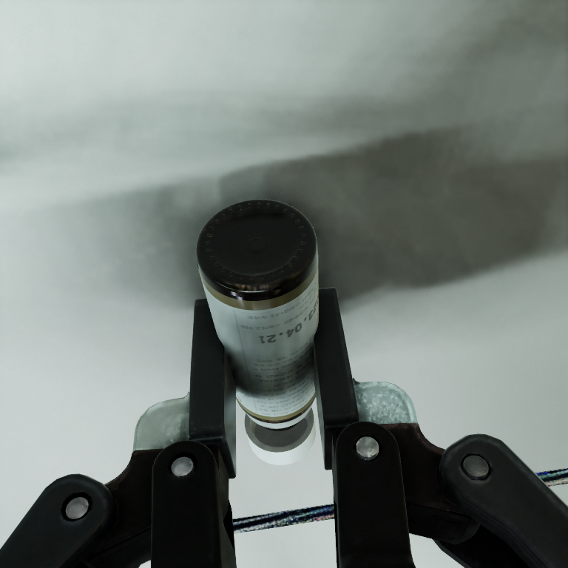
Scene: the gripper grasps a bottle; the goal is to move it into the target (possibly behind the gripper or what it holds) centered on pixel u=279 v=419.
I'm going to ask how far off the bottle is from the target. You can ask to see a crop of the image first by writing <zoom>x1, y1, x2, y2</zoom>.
<zoom>120, 210, 390, 480</zoom>
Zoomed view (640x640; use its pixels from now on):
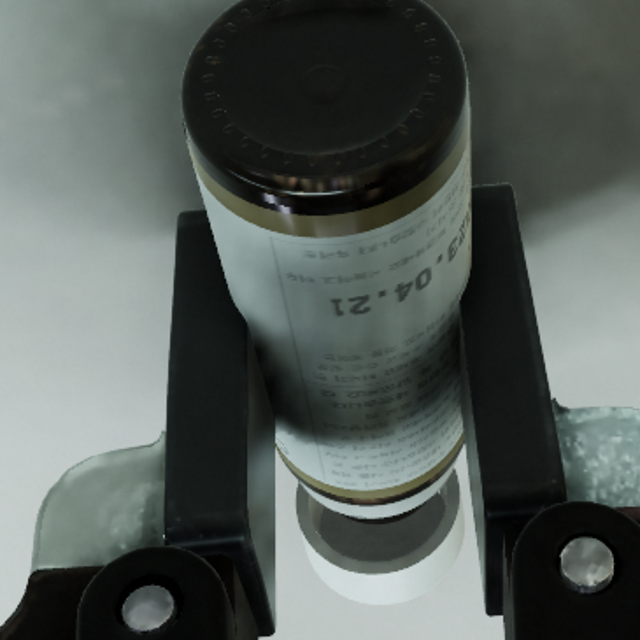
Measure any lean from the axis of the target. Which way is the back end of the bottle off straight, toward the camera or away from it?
Toward the camera, by 5°.
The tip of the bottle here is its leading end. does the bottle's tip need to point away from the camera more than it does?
no
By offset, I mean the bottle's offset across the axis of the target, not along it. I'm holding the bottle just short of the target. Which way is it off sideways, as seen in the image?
Right.
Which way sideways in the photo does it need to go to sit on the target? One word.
left
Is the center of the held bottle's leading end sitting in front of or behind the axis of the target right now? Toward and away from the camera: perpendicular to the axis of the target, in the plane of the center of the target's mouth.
Behind
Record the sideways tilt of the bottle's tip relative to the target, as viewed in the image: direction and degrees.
Left, 2°
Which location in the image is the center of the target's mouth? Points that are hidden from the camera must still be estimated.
[377, 495]
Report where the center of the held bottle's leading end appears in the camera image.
[377, 463]
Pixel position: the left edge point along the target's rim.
[309, 511]
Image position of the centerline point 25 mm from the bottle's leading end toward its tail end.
[364, 370]
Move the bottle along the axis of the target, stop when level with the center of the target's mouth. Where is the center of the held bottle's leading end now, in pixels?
[382, 484]
